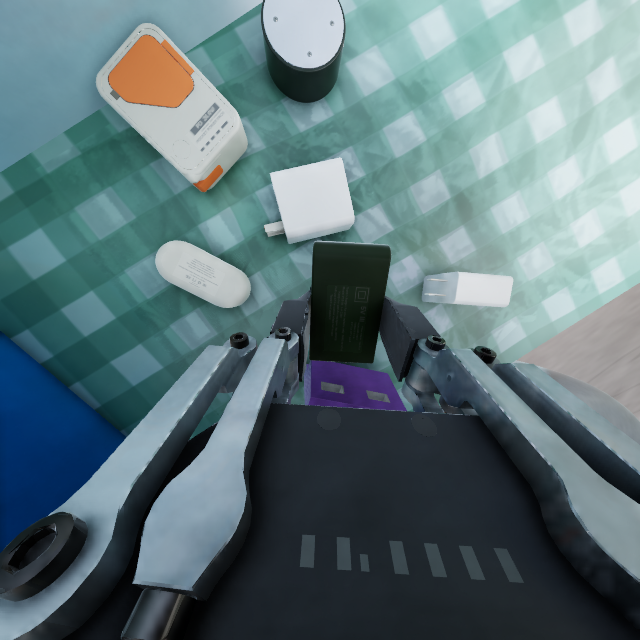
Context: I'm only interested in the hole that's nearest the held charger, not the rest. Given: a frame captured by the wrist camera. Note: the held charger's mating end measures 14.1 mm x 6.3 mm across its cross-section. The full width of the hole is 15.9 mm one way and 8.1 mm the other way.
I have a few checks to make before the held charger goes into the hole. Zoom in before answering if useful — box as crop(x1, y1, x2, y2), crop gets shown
crop(300, 290, 420, 410)
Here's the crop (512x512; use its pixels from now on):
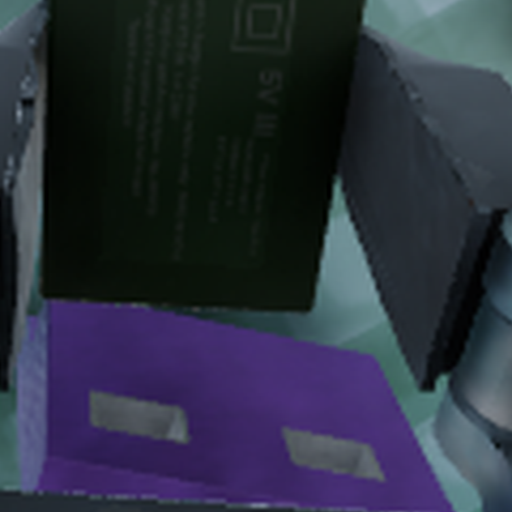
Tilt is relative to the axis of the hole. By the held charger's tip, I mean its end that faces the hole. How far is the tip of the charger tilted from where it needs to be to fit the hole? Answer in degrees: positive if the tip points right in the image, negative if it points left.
+12°
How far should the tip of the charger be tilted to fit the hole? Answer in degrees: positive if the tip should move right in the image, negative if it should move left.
-12°
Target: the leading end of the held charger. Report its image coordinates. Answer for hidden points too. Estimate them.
[155, 299]
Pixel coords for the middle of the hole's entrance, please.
[138, 416]
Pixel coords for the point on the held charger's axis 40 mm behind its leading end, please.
[175, 74]
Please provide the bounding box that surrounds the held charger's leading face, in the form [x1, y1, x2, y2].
[113, 287, 198, 312]
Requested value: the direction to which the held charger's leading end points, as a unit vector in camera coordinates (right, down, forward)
[-0.05, 0.93, 0.37]
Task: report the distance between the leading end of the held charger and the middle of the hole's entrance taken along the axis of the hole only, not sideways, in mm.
24.3 mm
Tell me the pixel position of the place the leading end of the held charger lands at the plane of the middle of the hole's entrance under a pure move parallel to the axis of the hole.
[116, 409]
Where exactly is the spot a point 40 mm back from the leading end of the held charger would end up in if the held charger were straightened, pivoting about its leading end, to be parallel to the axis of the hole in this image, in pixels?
[231, 85]
